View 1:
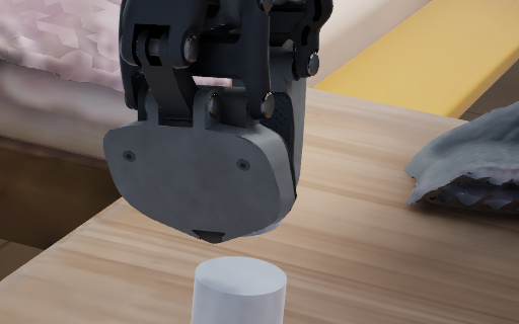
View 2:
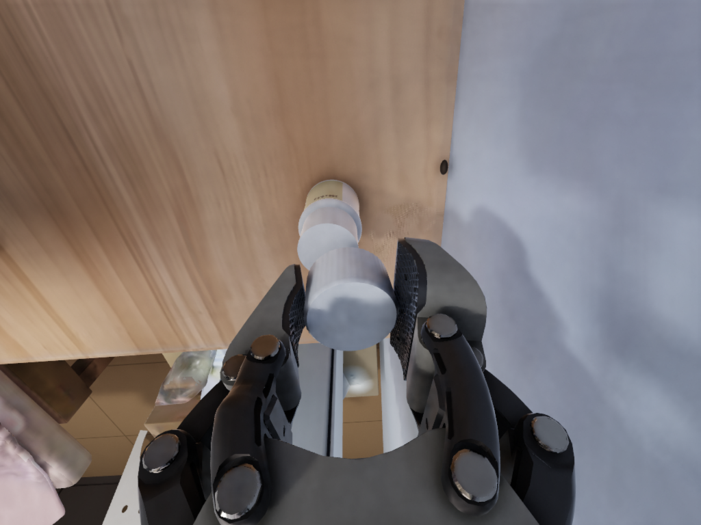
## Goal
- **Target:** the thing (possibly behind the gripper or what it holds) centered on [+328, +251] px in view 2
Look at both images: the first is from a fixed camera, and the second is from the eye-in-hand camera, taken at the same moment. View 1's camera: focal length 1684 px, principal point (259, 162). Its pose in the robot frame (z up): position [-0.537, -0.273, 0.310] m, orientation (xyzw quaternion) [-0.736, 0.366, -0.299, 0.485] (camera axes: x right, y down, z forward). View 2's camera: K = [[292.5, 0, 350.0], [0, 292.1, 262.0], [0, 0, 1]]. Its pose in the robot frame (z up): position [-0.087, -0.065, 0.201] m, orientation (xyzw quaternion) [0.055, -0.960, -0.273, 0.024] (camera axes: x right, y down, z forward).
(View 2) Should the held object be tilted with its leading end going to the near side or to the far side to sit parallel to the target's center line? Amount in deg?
near side, 1 deg

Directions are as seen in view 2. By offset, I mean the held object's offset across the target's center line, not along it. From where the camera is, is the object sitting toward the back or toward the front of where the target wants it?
back

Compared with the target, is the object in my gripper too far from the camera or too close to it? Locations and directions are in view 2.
It's too far from the camera.

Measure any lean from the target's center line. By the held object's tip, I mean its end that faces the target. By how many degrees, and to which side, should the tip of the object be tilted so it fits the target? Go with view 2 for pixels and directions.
4° to the right

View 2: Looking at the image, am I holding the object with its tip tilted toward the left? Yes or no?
Yes

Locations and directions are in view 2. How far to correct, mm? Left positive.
10 mm

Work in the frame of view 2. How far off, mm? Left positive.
-10 mm
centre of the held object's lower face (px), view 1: (230, 212)
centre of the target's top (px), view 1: (241, 275)
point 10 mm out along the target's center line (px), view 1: (243, 249)
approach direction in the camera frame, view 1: [-0.09, 0.93, 0.35]
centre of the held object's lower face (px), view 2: (347, 283)
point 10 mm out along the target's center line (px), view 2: (327, 261)
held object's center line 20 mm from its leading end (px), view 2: (351, 312)
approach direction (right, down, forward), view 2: [-0.02, -0.53, 0.85]
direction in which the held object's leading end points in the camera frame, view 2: [-0.08, -0.51, 0.85]
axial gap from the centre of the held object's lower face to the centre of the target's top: 27 mm
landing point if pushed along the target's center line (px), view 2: (347, 253)
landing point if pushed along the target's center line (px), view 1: (224, 284)
